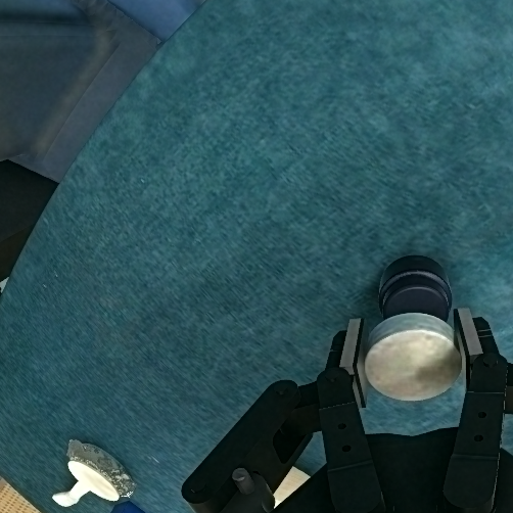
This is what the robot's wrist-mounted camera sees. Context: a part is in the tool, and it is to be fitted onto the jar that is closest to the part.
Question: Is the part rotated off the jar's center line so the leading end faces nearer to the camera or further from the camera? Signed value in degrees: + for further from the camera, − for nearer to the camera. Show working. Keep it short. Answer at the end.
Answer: Leading end at x=412, y=349
10 mm back along its center line: x=412, y=365
If it were straight, that would be at x=412, y=364
The difference has a component of 1.0 px further from the camera
At about 1.85 px/mm, that's 1.0 / 1.85 = 0.5 mm
Its back end leans asin(0.5 / 10) = 3° that way, so its leading end points nearer to the camera
So: -3
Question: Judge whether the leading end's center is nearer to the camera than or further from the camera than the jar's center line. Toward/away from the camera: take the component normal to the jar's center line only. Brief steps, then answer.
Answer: Leading end at x=412, y=349, jar at x=415, y=315
Gap along the axis ≈ 35.8 mm
Pushed straight on, it lands at x=411, y=306
Its miss has a component of 9.2 px nearer to the camera
Scale that way ≈ 1.66 px/mm
Offset = 9.2 / 1.66 = 5.5 mm
So: nearer
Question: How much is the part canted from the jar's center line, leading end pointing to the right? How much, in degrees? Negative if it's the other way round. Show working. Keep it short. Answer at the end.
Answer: Leading end at x=412, y=349
10 mm back along its center line: x=412, y=365
If it were straight, that would be at x=412, y=364
The difference has a component of 0.4 px to the right
At about 2.45 px/mm, that's 0.4 / 2.45 = 0.2 mm
Its back end leans asin(0.2 / 10) = 1° that way, so its leading end points to the left
So: -1
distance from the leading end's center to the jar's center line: 6.0 mm
